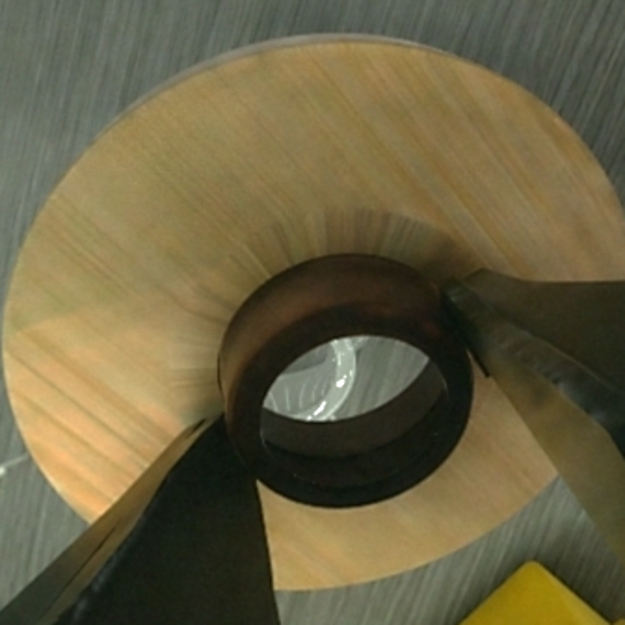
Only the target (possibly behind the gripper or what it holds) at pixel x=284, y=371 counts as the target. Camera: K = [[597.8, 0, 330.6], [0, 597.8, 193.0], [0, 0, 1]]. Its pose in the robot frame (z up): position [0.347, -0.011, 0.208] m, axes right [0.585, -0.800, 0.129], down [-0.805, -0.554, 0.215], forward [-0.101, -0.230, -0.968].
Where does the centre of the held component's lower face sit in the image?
[332, 328]
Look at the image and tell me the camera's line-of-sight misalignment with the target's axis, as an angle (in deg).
29
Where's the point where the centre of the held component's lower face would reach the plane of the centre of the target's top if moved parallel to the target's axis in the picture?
[326, 307]
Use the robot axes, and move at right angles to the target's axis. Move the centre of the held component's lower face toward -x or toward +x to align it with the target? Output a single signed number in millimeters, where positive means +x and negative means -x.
-18.1
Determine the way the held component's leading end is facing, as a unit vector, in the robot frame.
[0.10, 0.09, -0.99]
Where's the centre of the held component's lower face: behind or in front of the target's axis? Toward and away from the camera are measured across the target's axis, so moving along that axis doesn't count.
In front
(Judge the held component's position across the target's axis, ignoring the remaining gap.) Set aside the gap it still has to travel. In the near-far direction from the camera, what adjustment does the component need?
Move it farther from the camera.
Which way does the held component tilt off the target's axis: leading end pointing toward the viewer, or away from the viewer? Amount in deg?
8° toward
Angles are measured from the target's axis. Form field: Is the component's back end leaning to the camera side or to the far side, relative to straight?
The back end leans 8° to the far side.
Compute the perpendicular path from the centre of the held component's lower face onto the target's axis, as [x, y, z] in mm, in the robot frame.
[-18.1, -1.3, 0.0]
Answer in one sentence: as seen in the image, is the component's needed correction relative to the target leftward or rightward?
Its needed correction is leftward.
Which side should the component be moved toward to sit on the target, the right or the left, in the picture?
left
